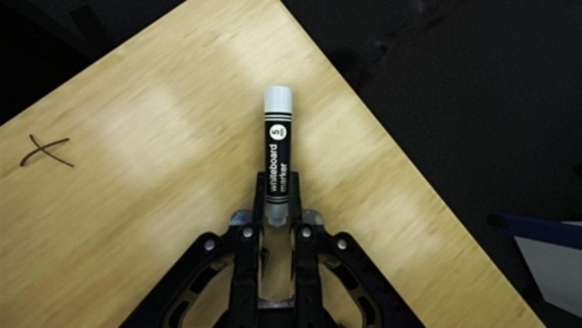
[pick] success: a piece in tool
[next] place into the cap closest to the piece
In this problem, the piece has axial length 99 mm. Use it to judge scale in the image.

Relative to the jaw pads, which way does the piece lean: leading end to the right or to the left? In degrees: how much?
1° right
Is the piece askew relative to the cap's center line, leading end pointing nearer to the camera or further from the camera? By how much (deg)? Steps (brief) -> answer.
If it were straight, the piece would be seen about 76° from end-on
It's seen about 64° from end-on
Its tail end leans 76 - 64 = 12° nearer to the camera, so its leading end points further from the camera
Answer: 12° further
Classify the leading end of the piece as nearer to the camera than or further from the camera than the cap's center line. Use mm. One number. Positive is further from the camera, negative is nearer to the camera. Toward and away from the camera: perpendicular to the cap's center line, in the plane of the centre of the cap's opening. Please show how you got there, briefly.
Leading end at (277, 227), cap at (258, 249)
Gap along the axis ≈ 18.4 mm
Pushed straight in, it lands at (270, 251)
Its miss has a component of 0.5 px further from the camera
Scale that way ≈ 0.5 px/mm
Offset = 0.5 / 0.5 = 1.0 mm
Answer: 1.0
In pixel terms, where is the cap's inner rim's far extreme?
(260, 246)
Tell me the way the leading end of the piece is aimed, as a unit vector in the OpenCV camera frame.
[-0.02, 0.99, 0.15]
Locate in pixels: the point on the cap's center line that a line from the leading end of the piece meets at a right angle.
(265, 224)
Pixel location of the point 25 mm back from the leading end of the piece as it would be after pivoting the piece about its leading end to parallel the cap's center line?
(285, 194)
